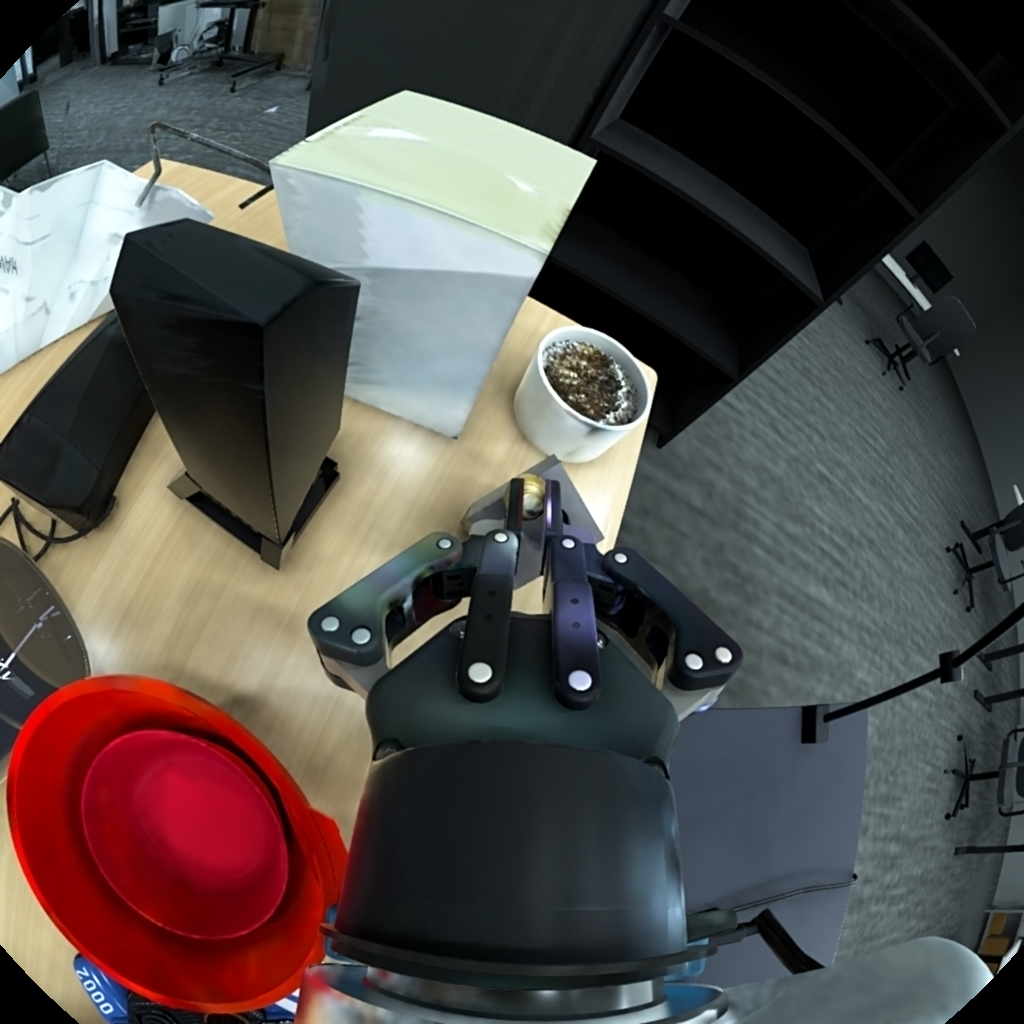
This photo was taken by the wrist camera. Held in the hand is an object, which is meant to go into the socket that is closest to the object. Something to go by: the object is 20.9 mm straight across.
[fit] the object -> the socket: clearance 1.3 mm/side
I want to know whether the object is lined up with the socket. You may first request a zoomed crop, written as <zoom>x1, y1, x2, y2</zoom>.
<zoom>430, 390, 620, 580</zoom>
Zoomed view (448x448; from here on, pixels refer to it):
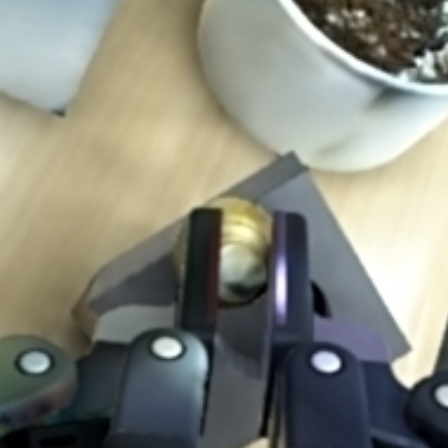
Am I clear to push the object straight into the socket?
No. Tilt the object's back end 5 deg down in the image, pivoting on its leading end. Shift the object 8.7 mm right and 14.7 mm down in the image. Then push it straight in.
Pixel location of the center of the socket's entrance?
[272, 324]
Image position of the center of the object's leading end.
[228, 253]
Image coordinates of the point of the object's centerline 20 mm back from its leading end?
[233, 266]
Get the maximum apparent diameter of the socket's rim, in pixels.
120 px
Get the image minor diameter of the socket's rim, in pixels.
115 px
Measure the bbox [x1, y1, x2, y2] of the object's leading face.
[173, 198, 283, 307]
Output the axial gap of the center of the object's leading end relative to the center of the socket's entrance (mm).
2.3 mm
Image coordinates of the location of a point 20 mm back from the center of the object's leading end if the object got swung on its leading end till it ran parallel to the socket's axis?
[230, 277]
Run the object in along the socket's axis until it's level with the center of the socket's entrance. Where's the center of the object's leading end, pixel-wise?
[228, 250]
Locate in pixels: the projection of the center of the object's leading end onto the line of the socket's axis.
[272, 327]
